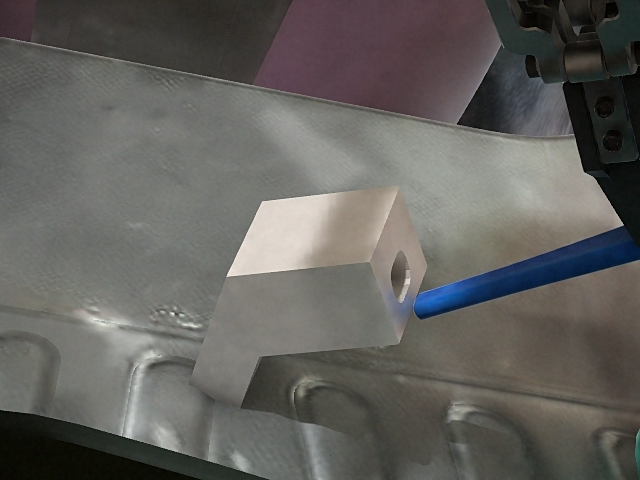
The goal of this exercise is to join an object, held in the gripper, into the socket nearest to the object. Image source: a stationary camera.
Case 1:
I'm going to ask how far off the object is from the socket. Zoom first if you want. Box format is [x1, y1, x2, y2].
[330, 200, 540, 410]
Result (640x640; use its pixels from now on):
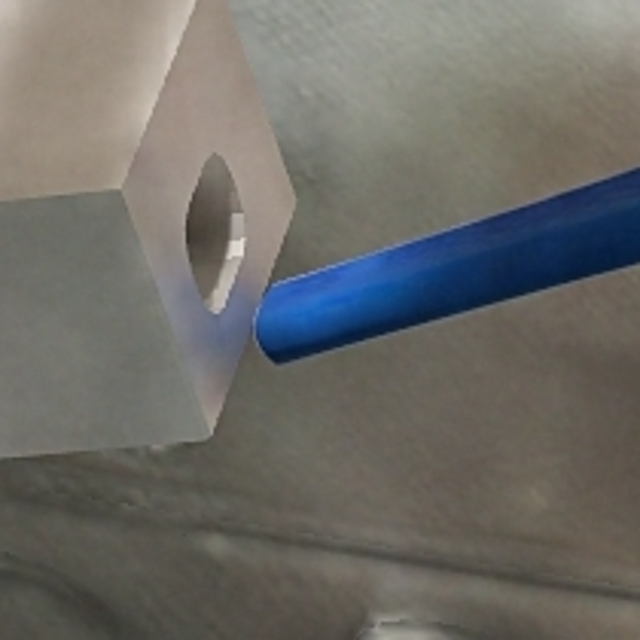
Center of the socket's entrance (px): (215, 232)
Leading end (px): (263, 329)
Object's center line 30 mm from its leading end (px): (545, 241)
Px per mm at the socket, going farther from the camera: 3.8
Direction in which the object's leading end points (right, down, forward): [-0.84, 0.28, 0.47]
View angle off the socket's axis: 69.3 degrees
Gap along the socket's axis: 0.6 mm
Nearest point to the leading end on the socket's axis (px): (221, 231)
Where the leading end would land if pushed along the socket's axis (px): (257, 330)
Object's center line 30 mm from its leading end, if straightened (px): (568, 300)
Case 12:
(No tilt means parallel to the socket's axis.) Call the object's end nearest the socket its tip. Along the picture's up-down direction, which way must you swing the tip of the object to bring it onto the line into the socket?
Upward
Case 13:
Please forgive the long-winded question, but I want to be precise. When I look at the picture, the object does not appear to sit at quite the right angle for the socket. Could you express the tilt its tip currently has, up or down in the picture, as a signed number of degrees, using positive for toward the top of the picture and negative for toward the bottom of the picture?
-10.7°
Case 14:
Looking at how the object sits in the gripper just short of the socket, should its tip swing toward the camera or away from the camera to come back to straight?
Its tip should swing 5.9° toward the camera.
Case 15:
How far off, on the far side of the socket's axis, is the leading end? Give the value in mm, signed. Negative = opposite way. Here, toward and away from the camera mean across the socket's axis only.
8.5
